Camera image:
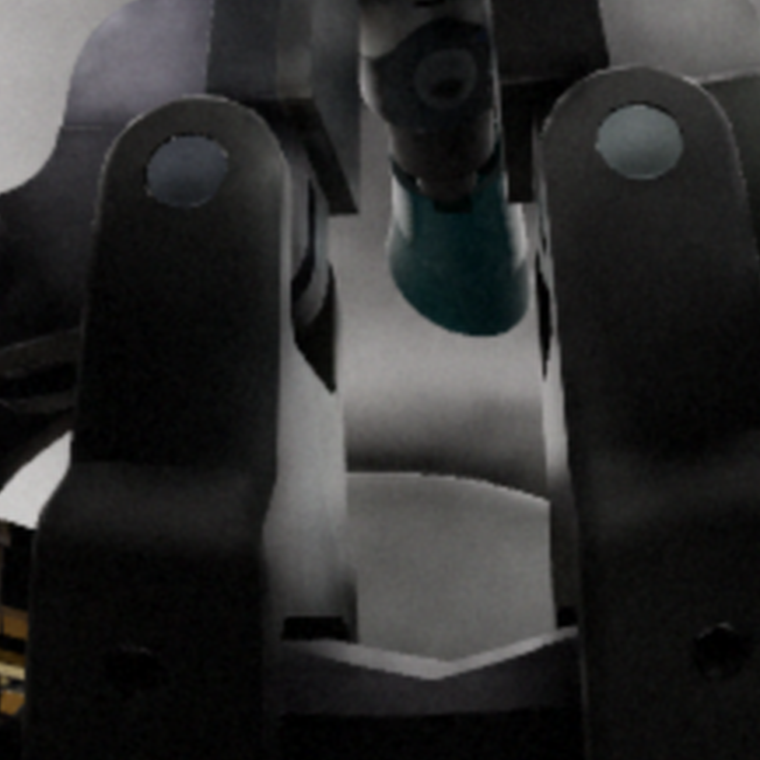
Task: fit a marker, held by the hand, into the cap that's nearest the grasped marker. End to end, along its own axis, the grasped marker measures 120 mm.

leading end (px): x=457, y=206
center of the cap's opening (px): x=449, y=151
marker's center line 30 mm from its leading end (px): x=437, y=38
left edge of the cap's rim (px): x=399, y=159
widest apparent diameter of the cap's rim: 102 px
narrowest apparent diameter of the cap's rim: 78 px
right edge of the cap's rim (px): x=500, y=143
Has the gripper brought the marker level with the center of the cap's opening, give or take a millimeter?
yes
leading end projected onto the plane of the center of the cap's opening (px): x=457, y=209
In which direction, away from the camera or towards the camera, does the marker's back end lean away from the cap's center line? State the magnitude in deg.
away, 3 deg
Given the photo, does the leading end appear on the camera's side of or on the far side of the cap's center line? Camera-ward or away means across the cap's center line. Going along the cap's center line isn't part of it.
camera's side
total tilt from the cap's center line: 3 deg
